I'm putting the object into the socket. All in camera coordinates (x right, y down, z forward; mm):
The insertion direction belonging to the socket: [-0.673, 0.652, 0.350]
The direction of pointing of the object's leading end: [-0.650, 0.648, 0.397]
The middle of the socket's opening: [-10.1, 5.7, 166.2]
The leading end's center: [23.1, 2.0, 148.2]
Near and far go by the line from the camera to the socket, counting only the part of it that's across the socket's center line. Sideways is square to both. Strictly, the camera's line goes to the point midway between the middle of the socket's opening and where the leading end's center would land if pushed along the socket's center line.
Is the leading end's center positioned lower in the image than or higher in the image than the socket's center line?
Lower
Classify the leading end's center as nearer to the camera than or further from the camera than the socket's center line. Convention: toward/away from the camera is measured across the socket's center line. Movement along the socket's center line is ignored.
Nearer
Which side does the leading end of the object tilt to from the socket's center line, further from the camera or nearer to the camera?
Further
